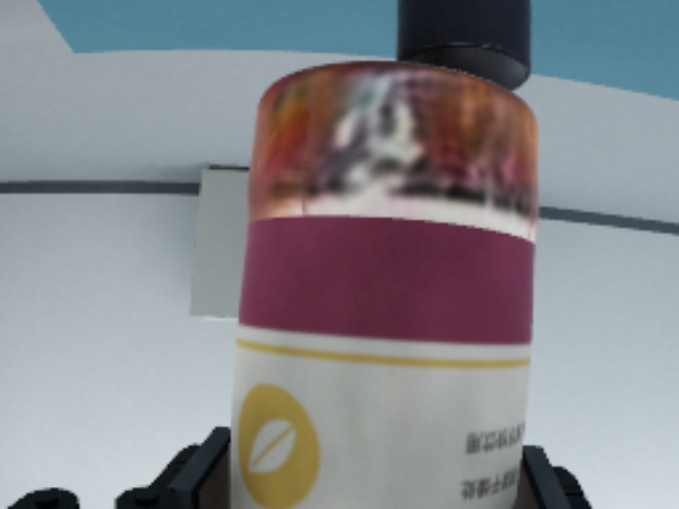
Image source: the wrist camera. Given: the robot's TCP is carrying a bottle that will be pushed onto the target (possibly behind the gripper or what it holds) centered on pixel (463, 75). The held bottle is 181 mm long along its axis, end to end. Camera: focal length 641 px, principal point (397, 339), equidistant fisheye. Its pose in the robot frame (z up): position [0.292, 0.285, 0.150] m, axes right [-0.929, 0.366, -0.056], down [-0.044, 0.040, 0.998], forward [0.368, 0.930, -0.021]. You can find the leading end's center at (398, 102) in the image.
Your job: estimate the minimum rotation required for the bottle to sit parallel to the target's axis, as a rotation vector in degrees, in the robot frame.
[4, -2, 0]
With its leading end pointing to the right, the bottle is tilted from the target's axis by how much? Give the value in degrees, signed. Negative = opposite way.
+1
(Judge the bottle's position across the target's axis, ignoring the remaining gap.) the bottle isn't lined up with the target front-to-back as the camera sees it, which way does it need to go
forward, toward the camera
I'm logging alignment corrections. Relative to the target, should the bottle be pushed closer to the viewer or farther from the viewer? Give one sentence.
It should be pushed closer to the viewer.
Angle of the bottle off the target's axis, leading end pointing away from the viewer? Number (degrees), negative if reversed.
-4
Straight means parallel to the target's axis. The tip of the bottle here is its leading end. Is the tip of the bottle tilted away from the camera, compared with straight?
No
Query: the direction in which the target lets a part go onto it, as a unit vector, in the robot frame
[0.00, 0.00, -1.00]
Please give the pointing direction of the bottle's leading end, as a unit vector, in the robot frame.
[-0.04, -0.06, -1.00]
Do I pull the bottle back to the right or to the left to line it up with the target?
right
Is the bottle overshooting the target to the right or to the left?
left
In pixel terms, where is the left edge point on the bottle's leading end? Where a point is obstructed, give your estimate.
(270, 98)
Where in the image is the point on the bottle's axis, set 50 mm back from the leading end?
(382, 321)
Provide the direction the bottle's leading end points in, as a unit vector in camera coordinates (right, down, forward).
[0.07, -1.00, -0.05]
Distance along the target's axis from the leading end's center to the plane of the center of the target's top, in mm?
5.4 mm
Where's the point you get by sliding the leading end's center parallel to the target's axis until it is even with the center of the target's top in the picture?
(399, 81)
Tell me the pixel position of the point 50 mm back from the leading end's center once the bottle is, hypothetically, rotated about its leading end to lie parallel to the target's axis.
(385, 321)
